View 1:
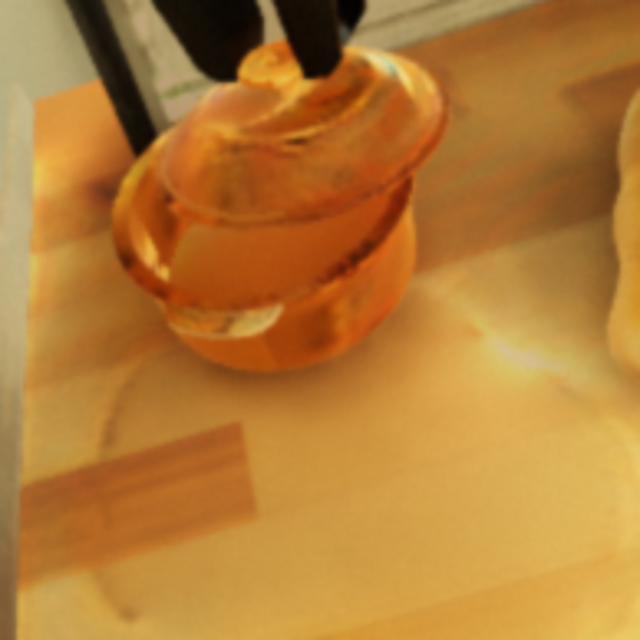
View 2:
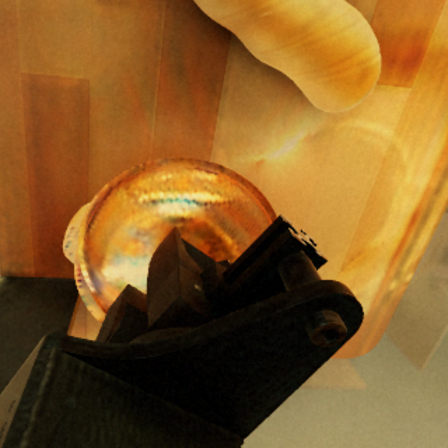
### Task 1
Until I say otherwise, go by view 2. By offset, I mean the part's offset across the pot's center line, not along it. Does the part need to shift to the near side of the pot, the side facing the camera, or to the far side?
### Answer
far
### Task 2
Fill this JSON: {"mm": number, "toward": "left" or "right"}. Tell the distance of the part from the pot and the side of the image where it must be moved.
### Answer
{"mm": 4.1, "toward": "left"}
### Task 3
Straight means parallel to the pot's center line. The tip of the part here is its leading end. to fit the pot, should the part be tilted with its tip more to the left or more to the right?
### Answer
left
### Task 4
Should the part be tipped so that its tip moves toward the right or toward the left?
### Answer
Its tip should move toward the left.
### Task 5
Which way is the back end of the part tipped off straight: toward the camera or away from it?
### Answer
The back end is tipped toward the camera.
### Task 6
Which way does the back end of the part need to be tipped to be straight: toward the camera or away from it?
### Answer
The back end needs to be tipped away from the camera.
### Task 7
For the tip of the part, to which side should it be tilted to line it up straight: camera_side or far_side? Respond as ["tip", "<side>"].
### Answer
["tip", "camera_side"]
